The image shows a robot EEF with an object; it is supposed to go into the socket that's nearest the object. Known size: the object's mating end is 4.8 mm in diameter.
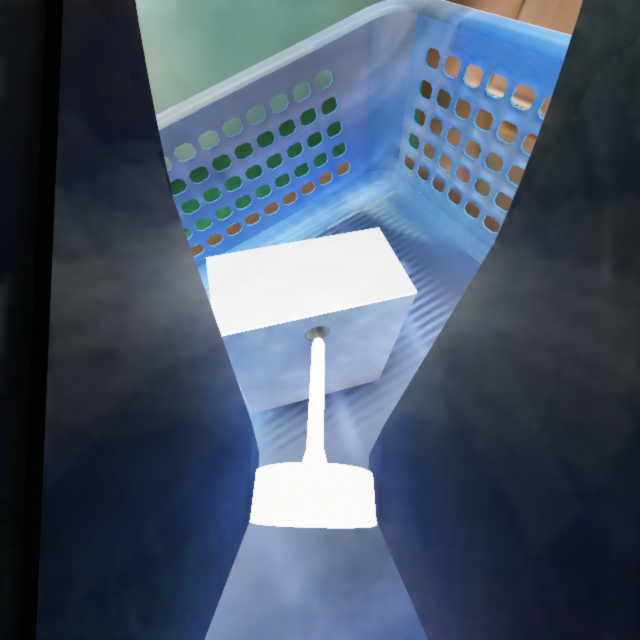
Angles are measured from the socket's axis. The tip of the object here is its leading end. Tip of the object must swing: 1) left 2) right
1

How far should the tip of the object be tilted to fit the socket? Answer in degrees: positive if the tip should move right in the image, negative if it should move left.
-17°

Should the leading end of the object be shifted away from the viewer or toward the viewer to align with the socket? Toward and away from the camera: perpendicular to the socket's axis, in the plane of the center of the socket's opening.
Toward

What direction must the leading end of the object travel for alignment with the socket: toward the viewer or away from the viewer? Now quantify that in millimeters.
4 mm toward

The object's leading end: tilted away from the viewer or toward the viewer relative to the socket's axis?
Away

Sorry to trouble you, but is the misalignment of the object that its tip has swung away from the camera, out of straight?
Yes
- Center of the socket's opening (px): [317, 333]
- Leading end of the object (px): [318, 340]
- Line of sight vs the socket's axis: 59°
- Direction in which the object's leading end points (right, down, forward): [0.02, -0.81, 0.58]
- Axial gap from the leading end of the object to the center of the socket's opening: 1 mm
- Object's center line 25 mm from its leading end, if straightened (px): [339, 403]
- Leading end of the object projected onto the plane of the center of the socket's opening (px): [317, 338]
